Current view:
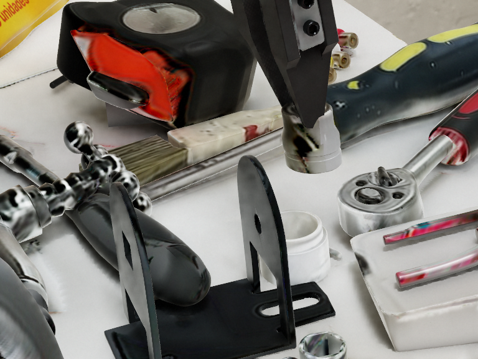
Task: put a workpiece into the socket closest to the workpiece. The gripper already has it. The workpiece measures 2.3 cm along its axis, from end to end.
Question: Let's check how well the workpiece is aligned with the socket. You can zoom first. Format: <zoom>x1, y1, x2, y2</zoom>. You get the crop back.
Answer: <zoom>250, 110, 420, 280</zoom>
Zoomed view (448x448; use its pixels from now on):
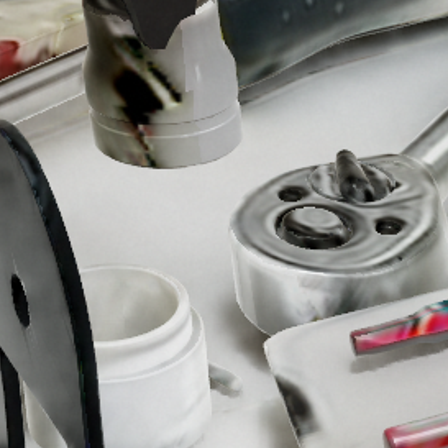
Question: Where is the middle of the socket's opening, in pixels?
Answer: [107, 303]
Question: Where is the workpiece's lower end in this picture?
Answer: [168, 140]
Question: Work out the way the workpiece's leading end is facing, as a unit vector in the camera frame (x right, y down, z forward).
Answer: [0.09, 0.88, 0.46]
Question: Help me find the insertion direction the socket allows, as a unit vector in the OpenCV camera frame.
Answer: [0.07, 0.88, 0.46]
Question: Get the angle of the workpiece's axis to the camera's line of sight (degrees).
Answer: 63°
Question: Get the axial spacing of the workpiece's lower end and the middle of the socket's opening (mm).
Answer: 29.1 mm
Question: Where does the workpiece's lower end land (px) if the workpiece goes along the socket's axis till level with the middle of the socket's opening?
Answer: [178, 323]
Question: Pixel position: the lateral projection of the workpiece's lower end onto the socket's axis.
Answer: [95, 122]
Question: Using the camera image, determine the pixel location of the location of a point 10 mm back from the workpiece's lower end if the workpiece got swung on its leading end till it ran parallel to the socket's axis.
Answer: [164, 75]
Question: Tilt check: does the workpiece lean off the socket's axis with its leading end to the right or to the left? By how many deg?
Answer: Right, 1°
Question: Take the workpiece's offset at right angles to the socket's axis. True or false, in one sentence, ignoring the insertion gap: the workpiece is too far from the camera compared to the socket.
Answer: False, it is not too far from the camera.
